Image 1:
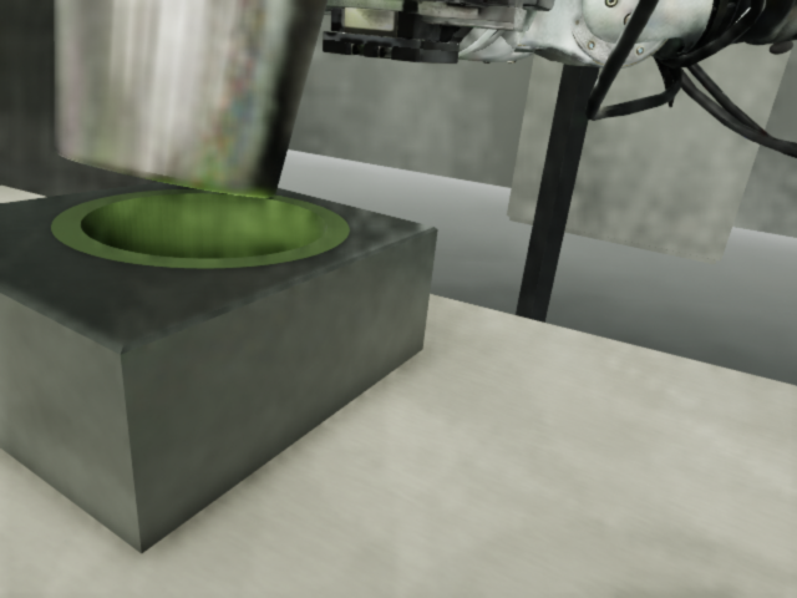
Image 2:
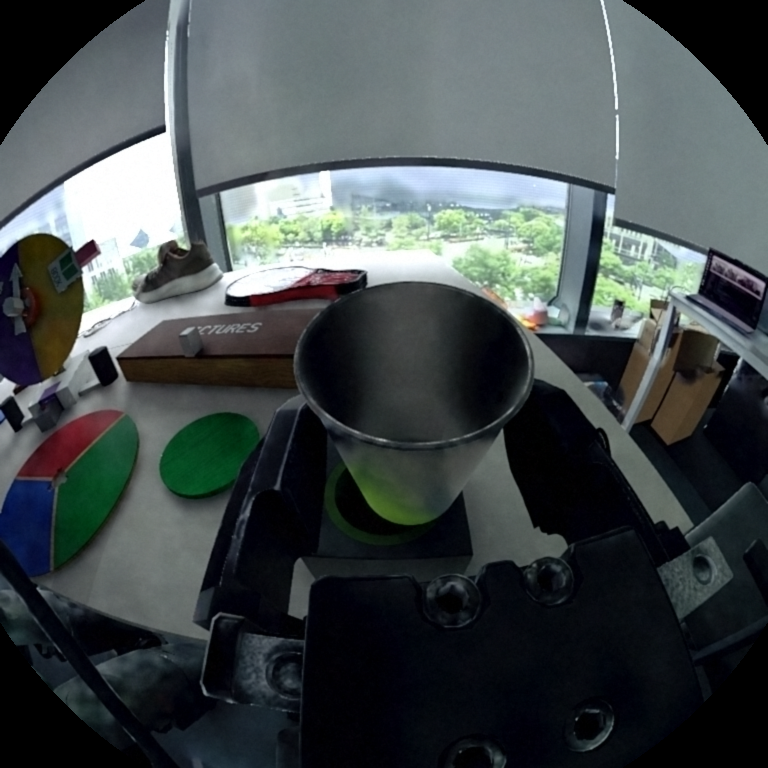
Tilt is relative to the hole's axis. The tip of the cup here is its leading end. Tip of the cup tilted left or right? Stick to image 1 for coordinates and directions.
Left
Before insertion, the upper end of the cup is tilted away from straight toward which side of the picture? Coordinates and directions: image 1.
Right
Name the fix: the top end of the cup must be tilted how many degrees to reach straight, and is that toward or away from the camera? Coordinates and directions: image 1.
8 degrees toward the camera
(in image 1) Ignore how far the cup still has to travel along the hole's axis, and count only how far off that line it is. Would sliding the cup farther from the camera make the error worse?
Yes
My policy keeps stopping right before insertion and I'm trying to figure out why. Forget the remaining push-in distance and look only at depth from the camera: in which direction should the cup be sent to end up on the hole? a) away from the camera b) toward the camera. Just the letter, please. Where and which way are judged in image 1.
b
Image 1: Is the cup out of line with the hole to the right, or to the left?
left
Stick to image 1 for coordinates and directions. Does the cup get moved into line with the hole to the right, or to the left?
right
